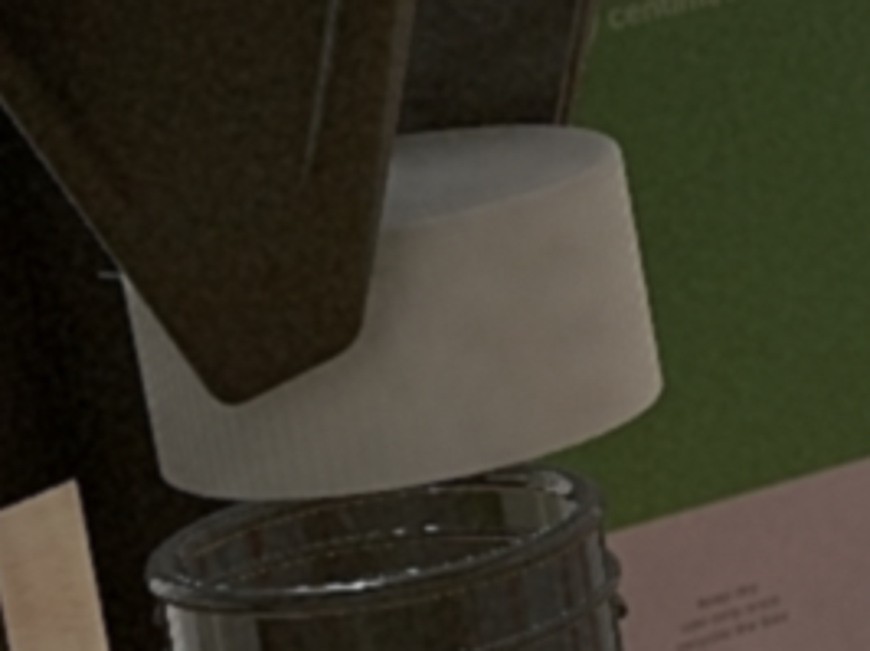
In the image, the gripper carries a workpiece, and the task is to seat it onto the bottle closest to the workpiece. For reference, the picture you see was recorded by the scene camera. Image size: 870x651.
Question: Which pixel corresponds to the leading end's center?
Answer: (412, 427)
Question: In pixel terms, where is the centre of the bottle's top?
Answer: (374, 523)
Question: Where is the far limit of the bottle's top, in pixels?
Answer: (366, 469)
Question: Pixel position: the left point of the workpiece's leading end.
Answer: (161, 472)
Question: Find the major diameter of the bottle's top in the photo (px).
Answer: 471 px
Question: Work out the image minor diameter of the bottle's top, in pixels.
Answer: 114 px
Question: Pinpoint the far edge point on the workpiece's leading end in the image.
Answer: (402, 374)
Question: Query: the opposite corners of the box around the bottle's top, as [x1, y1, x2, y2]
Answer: [141, 458, 604, 593]
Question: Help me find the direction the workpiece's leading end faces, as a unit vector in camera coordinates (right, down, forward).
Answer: [0.15, 0.94, 0.30]
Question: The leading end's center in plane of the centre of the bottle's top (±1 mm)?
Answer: no
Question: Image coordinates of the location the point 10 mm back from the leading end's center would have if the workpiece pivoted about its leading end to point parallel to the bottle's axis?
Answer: (389, 295)
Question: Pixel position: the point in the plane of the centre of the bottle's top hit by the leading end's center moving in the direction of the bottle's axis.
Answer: (420, 469)
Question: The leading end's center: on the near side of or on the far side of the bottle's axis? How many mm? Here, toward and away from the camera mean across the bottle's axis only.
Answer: far side, 14 mm
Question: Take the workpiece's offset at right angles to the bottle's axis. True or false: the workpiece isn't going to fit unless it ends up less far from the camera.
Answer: True
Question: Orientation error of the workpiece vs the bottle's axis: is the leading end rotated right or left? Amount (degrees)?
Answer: right, 1°
